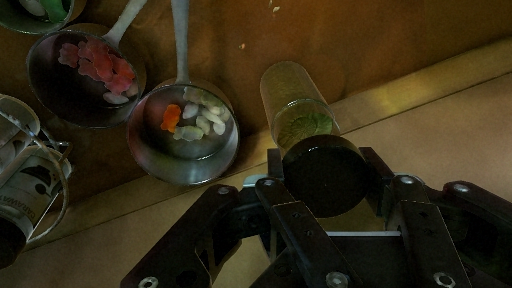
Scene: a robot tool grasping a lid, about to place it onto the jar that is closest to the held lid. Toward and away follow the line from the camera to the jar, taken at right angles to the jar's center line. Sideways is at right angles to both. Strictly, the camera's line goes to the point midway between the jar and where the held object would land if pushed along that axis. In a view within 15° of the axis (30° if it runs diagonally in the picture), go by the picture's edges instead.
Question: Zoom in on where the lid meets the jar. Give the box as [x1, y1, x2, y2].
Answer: [260, 90, 410, 240]
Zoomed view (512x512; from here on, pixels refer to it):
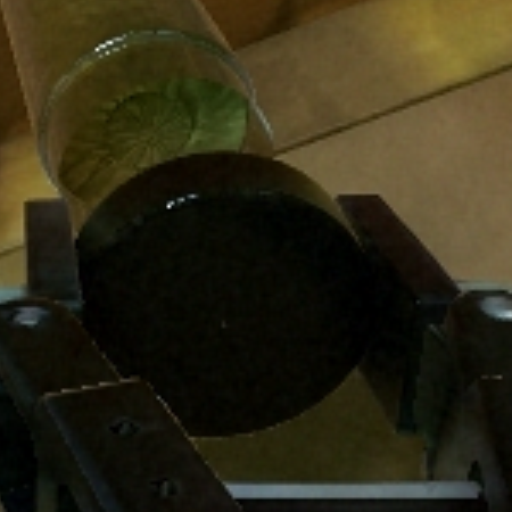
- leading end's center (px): (208, 278)
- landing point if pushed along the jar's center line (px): (148, 137)
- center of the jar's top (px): (149, 137)
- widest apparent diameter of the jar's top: 196 px
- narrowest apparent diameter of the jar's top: 159 px
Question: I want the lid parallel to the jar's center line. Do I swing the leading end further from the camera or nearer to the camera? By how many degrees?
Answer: nearer, 9°
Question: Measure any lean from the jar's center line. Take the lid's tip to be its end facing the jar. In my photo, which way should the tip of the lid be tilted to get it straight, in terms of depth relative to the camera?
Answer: Toward the camera
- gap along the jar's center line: 42.5 mm
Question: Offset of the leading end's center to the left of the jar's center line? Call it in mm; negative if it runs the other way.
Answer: 0.2
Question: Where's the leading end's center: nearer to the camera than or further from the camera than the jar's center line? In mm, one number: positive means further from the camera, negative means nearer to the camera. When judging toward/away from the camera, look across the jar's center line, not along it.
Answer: -0.2
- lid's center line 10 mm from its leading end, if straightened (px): (227, 320)
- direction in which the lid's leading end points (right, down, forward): [0.02, -0.47, 0.88]
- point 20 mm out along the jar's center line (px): (175, 196)
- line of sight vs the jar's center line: 35°
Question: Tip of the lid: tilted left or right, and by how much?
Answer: Right by 3°
